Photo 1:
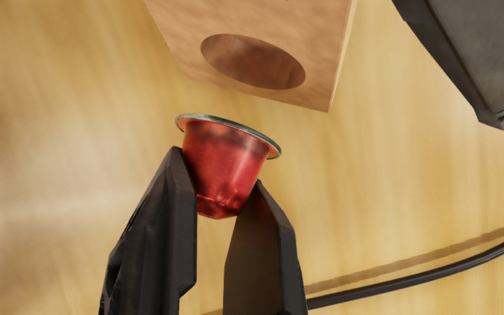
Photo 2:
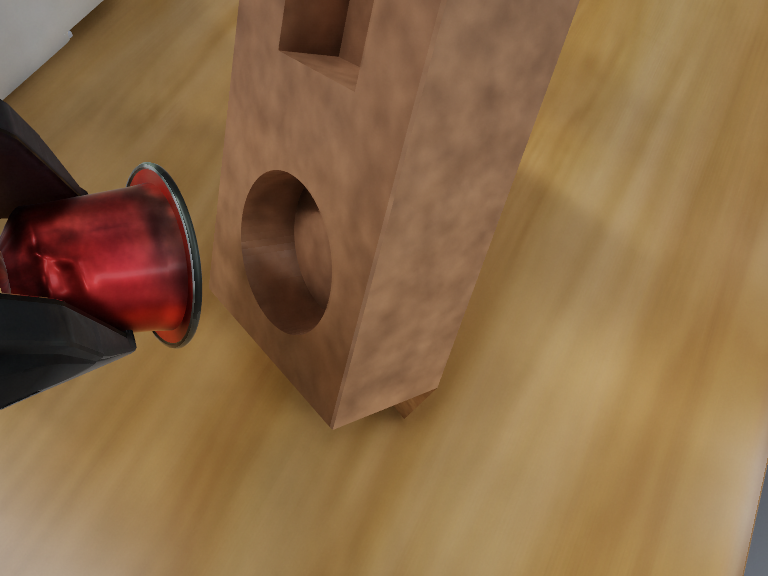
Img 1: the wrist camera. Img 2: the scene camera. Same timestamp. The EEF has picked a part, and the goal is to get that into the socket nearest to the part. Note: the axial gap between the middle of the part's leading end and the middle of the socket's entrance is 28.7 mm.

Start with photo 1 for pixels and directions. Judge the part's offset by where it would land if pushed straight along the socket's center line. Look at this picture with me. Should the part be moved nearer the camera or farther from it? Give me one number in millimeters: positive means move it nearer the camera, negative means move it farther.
-4.1 mm
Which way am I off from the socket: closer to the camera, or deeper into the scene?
Closer to the camera.
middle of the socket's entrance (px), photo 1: [252, 64]
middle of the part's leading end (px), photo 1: [228, 135]
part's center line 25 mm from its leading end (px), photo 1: [205, 207]
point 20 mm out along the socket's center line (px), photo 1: [236, 115]
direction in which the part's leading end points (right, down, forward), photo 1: [0.29, -0.93, 0.22]
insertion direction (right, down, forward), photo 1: [0.28, -0.93, 0.23]
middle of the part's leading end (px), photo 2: [163, 256]
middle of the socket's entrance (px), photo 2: [282, 254]
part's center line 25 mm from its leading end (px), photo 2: [20, 276]
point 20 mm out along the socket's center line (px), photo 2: [201, 266]
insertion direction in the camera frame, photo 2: [0.75, -0.17, 0.64]
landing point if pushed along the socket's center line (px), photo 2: [285, 240]
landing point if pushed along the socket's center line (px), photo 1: [252, 59]
